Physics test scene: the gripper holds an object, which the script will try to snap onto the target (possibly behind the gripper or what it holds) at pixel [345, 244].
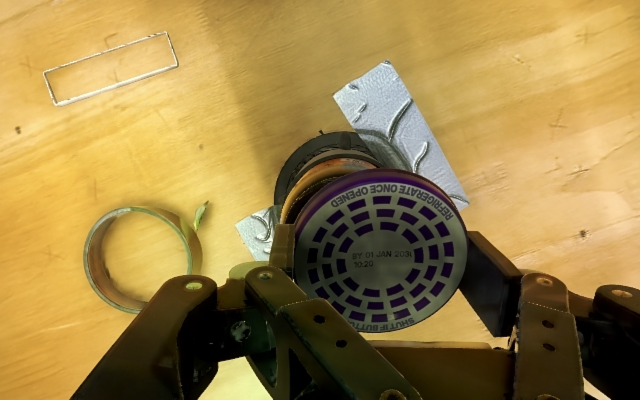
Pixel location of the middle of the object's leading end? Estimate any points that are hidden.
(376, 249)
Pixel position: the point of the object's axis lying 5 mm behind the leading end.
(378, 256)
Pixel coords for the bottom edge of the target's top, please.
(345, 305)
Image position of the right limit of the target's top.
(410, 244)
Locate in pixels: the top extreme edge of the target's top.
(346, 180)
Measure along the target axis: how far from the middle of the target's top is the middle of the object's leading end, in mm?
Can't tell exactly when looking along the axis: probably 20 to 41 mm. A side view would settle it.
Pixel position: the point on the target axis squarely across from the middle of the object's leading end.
(347, 266)
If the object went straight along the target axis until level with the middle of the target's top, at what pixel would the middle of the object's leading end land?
(370, 230)
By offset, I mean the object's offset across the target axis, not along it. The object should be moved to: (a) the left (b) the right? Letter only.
a
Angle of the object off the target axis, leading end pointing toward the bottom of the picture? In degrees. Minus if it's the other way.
-16
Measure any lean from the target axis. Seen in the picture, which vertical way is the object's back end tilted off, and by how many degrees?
Down, 16°
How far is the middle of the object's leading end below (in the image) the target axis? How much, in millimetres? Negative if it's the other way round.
-6.7
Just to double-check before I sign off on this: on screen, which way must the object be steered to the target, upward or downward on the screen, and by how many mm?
Downward, 6.7 mm
